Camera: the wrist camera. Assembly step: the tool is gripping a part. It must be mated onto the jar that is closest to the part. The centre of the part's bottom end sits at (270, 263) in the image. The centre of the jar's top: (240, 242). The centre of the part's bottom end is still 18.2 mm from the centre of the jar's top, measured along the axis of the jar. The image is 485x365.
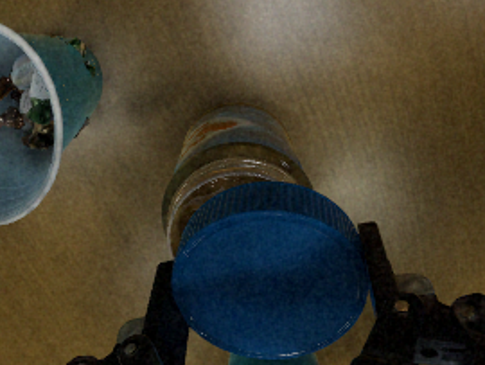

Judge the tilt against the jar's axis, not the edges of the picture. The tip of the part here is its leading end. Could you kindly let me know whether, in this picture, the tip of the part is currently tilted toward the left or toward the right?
The tip is tilted toward the right.
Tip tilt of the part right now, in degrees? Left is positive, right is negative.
-6°
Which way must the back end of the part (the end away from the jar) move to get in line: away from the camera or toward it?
Toward it
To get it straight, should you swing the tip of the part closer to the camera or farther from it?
farther
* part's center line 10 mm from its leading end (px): (269, 279)
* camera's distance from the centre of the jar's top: 18.2 cm
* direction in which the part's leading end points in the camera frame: [0.02, -0.54, 0.84]
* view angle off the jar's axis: 30°
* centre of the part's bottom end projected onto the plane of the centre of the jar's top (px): (267, 240)
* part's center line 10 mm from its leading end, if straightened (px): (272, 278)
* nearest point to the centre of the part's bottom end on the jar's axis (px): (241, 265)
